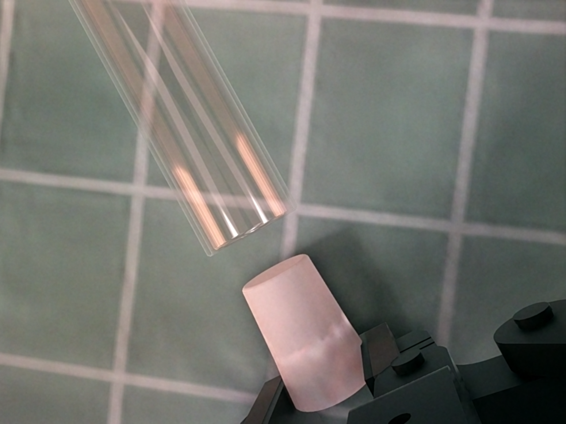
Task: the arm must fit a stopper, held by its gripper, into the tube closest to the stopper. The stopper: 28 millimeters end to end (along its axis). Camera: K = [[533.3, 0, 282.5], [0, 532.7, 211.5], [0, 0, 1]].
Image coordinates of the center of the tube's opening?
(253, 232)

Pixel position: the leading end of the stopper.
(273, 270)

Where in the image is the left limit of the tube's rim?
(211, 254)

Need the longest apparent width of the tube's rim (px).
94 px

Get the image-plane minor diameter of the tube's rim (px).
2 px

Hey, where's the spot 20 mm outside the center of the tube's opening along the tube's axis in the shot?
(303, 323)

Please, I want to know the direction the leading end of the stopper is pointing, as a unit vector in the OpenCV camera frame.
[-0.47, -0.88, -0.05]

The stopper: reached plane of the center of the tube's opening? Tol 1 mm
no

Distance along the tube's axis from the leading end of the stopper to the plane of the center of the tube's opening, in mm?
9.1 mm

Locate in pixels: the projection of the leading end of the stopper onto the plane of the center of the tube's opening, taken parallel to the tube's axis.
(253, 233)

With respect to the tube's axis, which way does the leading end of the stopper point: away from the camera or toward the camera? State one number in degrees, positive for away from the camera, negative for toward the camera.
-4

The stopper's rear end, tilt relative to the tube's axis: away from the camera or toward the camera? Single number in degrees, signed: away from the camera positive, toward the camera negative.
4

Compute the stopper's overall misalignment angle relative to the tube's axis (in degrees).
4°
